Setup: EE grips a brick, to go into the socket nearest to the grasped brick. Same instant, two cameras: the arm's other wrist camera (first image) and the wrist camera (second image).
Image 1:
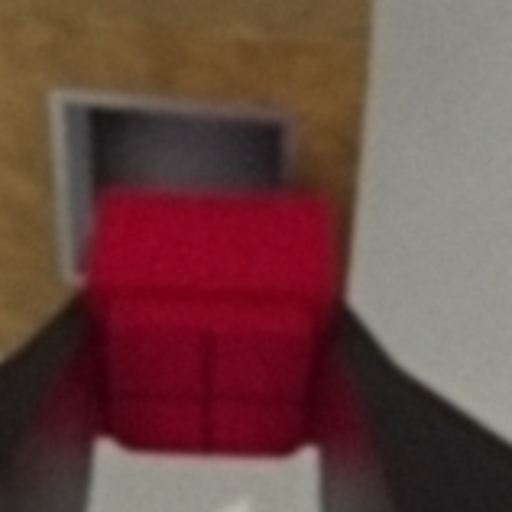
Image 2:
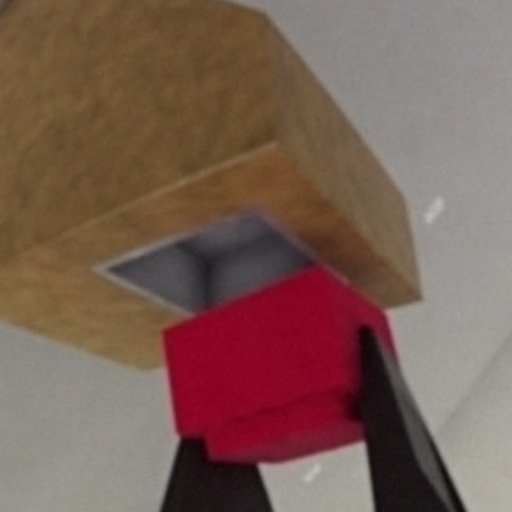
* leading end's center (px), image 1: (215, 277)
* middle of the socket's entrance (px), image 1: (172, 203)
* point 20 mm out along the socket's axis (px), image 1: (146, 285)
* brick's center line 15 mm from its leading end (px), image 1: (210, 350)
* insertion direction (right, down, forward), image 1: [0.16, -0.42, 0.89]
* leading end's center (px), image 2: (281, 321)
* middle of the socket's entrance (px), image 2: (225, 275)
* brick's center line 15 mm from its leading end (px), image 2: (296, 398)
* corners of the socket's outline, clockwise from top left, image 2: (103, 269), (254, 212), (338, 282), (205, 320)
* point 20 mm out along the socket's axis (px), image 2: (229, 376)
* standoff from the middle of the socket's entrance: 10 mm
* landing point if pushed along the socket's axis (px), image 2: (277, 274)
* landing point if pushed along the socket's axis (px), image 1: (224, 239)
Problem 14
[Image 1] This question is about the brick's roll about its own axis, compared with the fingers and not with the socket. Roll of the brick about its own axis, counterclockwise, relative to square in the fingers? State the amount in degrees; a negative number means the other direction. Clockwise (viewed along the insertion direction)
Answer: 0
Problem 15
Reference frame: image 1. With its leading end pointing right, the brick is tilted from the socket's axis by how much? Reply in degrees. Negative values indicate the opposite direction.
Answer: -6
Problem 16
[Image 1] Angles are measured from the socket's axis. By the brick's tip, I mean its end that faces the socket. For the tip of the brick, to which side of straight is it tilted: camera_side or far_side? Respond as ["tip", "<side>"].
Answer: ["tip", "camera_side"]
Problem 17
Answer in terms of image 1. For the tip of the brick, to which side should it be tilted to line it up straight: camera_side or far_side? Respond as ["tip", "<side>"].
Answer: ["tip", "far_side"]
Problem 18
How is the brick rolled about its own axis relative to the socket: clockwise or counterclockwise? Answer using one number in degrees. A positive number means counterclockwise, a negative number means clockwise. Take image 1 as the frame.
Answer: 0
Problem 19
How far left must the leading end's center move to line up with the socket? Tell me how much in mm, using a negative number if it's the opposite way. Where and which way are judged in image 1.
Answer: 9
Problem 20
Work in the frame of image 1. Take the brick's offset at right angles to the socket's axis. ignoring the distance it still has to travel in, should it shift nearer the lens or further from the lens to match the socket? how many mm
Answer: nearer the lens, 4 mm
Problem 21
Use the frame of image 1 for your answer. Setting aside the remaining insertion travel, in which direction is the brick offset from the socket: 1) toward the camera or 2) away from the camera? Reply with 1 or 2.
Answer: 2
